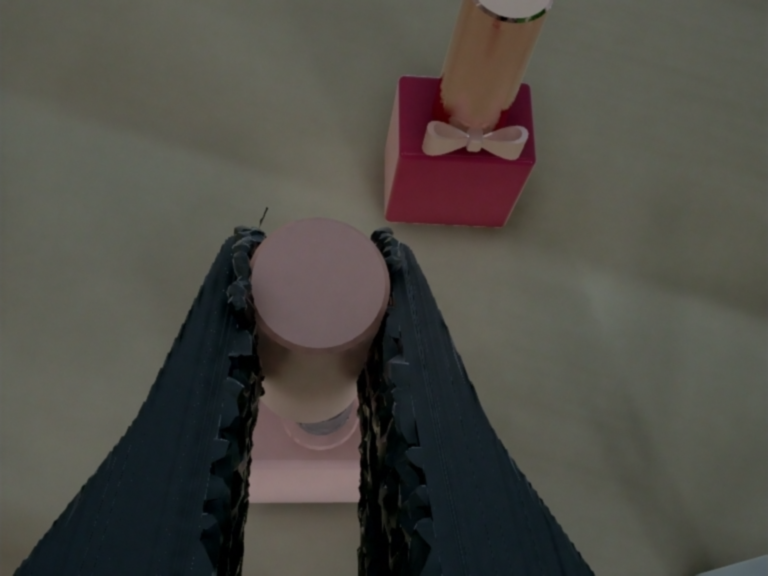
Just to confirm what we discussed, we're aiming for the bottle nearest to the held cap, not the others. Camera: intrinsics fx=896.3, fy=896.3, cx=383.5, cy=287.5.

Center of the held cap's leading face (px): (307, 366)
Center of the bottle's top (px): (322, 393)
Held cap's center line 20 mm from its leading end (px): (311, 335)
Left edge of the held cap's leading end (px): (251, 360)
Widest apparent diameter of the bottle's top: 59 px
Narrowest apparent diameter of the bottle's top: 56 px
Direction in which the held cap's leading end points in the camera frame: [-0.11, 0.28, 0.95]
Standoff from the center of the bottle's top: 20.5 mm
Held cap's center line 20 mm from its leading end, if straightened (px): (311, 319)
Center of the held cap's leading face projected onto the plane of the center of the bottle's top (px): (305, 402)
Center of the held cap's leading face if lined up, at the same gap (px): (327, 356)
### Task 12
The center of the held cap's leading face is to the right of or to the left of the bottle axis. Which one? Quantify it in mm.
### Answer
2.8 mm left
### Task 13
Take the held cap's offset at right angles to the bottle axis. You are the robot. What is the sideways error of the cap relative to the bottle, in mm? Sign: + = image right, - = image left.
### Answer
-2.8 mm
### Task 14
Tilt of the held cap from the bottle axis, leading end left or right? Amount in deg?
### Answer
0.8 deg left
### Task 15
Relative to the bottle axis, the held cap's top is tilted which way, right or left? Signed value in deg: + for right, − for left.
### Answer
0.8
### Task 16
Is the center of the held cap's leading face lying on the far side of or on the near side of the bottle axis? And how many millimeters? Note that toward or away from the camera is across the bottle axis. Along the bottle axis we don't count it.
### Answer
1.9 mm to the near side
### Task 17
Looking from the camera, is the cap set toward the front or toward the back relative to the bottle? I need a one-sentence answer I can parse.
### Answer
It is set toward the front.
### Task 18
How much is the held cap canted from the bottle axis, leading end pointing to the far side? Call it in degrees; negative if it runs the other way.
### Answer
6.3
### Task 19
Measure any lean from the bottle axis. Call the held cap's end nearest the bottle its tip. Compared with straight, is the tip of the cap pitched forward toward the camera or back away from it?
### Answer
The tip is pitched back away from the camera.
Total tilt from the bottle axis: 6.3 deg
